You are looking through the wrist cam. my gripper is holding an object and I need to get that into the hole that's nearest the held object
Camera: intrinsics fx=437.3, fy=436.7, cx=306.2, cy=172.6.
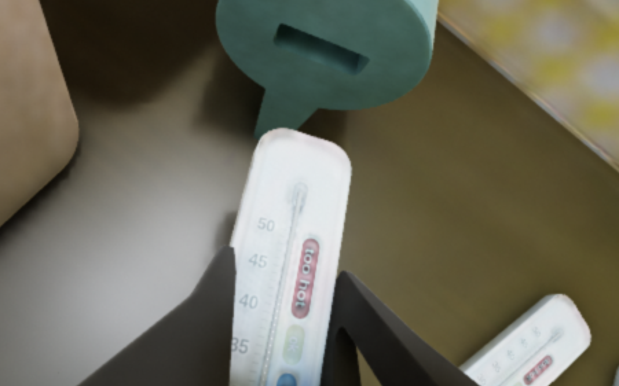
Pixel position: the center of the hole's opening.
(320, 51)
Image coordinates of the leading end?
(306, 140)
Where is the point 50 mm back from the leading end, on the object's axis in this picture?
(273, 303)
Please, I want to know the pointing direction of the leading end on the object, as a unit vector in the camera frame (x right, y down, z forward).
[0.17, -0.89, 0.43]
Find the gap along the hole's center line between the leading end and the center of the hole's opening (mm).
30.5 mm
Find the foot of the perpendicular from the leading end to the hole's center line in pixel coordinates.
(301, 131)
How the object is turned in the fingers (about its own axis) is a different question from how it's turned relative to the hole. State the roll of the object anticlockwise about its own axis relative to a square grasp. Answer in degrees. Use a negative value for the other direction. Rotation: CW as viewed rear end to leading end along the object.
+2
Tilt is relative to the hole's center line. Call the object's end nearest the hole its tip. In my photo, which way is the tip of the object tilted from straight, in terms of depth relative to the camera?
Away from the camera
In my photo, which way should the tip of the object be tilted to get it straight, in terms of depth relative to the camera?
Toward the camera
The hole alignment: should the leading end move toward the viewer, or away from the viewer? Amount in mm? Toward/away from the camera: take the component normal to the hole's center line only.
toward, 5.1 mm
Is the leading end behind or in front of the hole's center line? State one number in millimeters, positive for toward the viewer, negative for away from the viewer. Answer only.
-5.1
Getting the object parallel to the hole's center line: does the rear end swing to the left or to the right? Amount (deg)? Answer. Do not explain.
left, 1°
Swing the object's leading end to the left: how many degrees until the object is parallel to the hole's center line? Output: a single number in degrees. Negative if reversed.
-1
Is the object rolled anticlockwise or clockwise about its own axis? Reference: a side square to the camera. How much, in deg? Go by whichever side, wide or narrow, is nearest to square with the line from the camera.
clockwise, 12°
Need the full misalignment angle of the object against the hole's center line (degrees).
3°
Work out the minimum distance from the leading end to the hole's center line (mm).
5.6 mm
